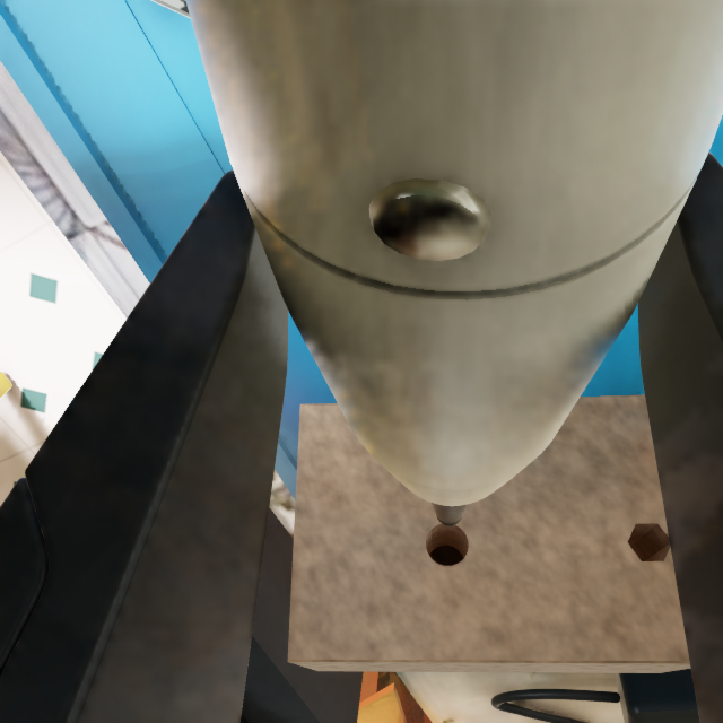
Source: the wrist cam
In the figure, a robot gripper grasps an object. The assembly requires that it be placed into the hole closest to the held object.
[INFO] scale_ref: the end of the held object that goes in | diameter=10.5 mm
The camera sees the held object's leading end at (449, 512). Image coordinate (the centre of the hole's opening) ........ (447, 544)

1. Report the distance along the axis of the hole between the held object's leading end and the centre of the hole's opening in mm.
Can't tell exactly from nearly end-on: probably 15 to 36 mm. A side view would settle it.
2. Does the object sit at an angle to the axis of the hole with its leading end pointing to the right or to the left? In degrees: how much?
0°
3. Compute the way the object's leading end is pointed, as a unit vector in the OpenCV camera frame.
[0.10, 0.42, 0.90]
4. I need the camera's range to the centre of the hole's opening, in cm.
20.4 cm
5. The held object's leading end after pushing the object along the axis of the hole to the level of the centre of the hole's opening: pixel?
(447, 536)
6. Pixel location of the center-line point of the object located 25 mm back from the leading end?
(450, 484)
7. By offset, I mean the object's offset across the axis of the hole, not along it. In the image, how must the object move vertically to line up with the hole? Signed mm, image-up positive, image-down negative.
-2.2 mm
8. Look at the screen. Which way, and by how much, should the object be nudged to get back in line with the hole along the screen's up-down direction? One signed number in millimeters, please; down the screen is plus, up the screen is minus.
+2.2 mm
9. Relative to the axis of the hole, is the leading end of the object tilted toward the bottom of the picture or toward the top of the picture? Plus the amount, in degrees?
0°
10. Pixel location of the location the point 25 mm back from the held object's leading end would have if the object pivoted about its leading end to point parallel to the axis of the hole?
(450, 483)
